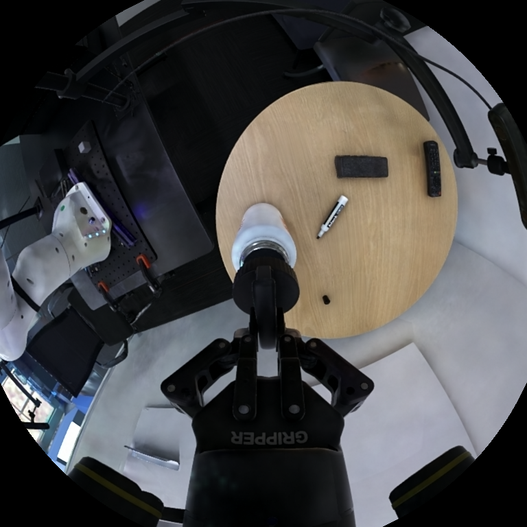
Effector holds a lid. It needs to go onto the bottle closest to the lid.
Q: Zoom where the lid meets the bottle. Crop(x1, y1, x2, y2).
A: crop(170, 220, 330, 380)
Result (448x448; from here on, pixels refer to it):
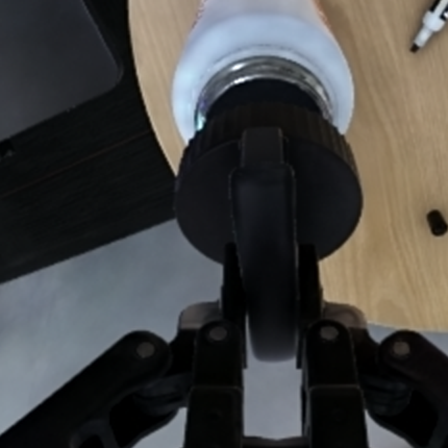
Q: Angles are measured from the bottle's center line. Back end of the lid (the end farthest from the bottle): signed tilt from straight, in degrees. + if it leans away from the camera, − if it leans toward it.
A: 7°
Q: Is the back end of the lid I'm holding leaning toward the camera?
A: No.
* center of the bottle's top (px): (264, 136)
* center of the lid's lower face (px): (267, 174)
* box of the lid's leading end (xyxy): [180, 100, 354, 236]
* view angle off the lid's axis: 39 deg
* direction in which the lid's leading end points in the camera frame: [-0.01, -0.55, 0.83]
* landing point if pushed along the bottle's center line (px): (265, 137)
